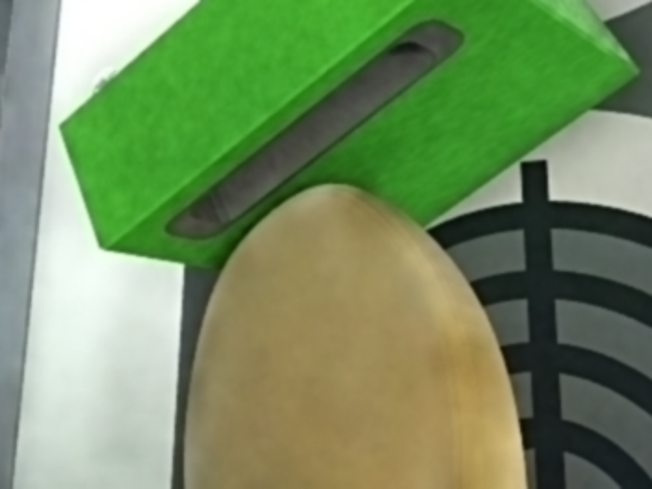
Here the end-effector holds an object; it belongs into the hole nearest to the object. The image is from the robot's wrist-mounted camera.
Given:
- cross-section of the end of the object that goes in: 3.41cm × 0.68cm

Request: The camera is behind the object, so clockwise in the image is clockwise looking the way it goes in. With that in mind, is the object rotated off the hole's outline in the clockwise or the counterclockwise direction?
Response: It's rotated off in the counterclockwise direction.
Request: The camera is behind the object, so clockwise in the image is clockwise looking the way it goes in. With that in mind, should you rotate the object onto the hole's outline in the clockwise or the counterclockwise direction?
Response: Rotate it in the clockwise direction.
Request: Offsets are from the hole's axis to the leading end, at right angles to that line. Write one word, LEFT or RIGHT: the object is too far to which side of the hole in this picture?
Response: LEFT
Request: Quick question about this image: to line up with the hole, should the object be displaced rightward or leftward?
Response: It should be displaced rightward.
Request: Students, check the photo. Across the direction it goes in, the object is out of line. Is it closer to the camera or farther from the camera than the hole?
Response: Farther
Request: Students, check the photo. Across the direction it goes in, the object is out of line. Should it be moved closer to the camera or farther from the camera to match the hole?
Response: Closer
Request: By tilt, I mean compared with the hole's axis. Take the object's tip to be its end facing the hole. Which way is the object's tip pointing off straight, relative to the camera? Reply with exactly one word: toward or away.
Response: away
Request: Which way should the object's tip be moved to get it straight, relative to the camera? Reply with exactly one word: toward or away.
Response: toward
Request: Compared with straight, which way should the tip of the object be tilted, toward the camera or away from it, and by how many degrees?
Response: Toward the camera, 11°
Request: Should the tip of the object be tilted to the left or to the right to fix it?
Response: The tip should be tilted to the left.
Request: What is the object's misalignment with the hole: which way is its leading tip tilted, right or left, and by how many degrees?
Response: Right, 9 degrees
